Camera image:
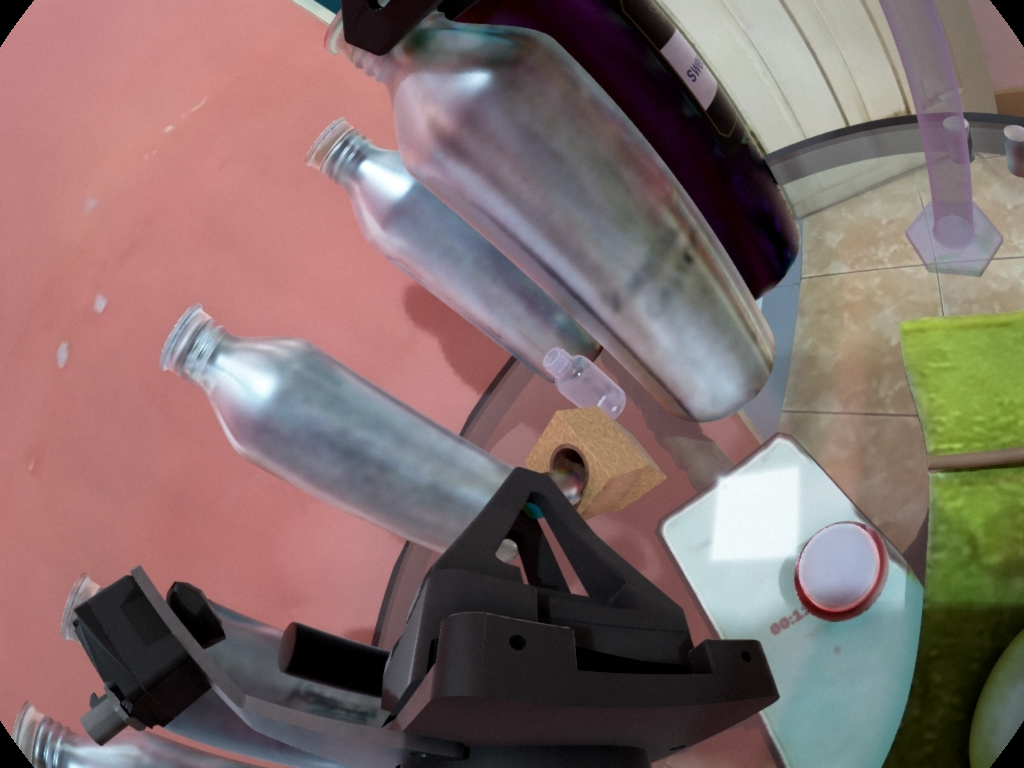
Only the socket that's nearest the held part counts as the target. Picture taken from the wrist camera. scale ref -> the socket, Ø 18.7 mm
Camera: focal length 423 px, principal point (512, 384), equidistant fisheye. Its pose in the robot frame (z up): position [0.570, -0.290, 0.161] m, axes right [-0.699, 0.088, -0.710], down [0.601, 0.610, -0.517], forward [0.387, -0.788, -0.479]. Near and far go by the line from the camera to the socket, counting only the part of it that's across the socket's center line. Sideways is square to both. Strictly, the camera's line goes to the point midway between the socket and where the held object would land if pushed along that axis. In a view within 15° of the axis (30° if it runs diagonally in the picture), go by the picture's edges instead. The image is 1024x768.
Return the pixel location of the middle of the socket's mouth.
(568, 469)
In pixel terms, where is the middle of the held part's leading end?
(566, 486)
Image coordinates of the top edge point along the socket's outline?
(562, 448)
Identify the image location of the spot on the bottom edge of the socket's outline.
(574, 491)
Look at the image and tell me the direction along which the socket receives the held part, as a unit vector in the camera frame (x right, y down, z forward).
[0.76, -0.03, 0.65]
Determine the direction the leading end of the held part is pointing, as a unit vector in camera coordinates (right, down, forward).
[0.67, -0.02, 0.74]
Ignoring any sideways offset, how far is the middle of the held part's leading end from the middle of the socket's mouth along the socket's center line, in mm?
3 mm
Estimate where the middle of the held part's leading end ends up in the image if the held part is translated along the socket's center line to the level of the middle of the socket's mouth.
(571, 485)
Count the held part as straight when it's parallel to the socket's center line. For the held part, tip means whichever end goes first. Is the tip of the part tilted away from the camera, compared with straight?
Yes
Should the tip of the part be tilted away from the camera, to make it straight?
No
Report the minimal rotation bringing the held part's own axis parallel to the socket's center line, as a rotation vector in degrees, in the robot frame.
[4, 5, -4]
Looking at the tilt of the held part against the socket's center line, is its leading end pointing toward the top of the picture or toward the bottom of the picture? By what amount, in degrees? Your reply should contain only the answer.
Up, 2°
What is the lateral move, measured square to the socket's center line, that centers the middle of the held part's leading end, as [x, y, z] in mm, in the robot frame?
[-2.7, -4.9, 3.7]
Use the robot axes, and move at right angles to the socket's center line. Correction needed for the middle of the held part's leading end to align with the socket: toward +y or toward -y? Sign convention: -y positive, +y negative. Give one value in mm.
+5
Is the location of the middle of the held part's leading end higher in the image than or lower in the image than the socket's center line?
Lower
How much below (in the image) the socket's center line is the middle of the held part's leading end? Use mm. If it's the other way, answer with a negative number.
+7
